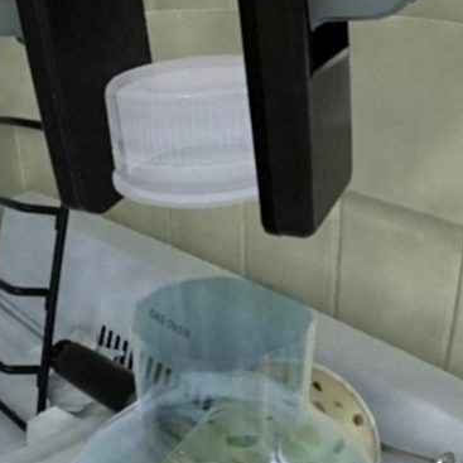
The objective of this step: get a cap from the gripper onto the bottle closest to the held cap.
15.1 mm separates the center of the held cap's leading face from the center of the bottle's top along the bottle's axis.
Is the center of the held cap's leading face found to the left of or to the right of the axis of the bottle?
Left
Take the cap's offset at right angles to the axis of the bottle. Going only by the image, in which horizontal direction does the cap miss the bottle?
Leftward
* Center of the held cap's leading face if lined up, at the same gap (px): (219, 202)
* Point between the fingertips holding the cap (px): (205, 196)
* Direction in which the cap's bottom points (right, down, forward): [0.10, 0.76, 0.64]
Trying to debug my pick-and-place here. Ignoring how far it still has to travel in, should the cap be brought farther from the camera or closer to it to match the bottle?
Closer
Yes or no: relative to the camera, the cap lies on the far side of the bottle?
Yes
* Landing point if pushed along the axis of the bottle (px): (212, 263)
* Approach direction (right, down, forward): [0.04, 0.83, 0.56]
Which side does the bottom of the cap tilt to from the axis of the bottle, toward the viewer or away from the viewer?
Away
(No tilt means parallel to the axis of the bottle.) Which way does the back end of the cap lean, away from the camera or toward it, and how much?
Toward the camera, 6 degrees.
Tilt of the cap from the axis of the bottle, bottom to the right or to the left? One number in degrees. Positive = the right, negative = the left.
3
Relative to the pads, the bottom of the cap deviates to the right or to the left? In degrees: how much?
0°
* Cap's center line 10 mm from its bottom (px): (204, 104)
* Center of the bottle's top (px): (221, 312)
